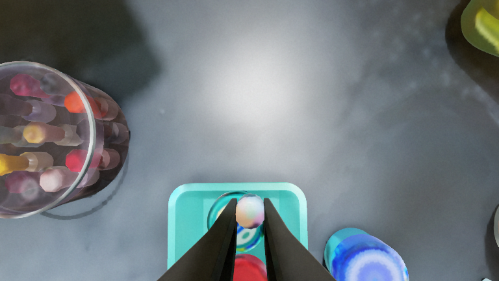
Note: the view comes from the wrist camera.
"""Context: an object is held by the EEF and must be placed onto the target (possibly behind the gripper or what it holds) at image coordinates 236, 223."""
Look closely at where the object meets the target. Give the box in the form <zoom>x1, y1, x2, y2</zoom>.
<zoom>170, 91, 360, 281</zoom>
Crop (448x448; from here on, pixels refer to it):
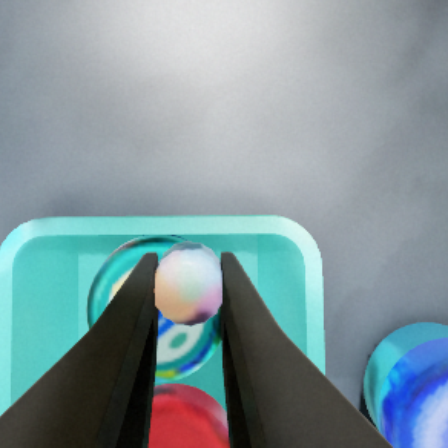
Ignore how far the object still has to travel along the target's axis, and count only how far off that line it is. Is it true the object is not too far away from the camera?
Yes
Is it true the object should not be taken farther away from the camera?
No
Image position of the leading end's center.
(189, 274)
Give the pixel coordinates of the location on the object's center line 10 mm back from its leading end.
(188, 288)
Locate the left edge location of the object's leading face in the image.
(156, 269)
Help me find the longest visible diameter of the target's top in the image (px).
143 px
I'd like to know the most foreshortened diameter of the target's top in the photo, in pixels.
138 px
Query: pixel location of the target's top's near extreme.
(165, 243)
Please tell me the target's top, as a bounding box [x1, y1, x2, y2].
[86, 243, 225, 384]
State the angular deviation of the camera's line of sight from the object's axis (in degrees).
17.4°
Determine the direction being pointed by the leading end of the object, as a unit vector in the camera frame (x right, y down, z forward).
[0.03, 0.04, 1.00]
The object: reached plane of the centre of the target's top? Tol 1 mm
yes
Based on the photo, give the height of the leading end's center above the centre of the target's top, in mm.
0.4 mm
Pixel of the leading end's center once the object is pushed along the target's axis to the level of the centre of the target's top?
(189, 273)
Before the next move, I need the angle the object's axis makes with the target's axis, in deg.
1.2°
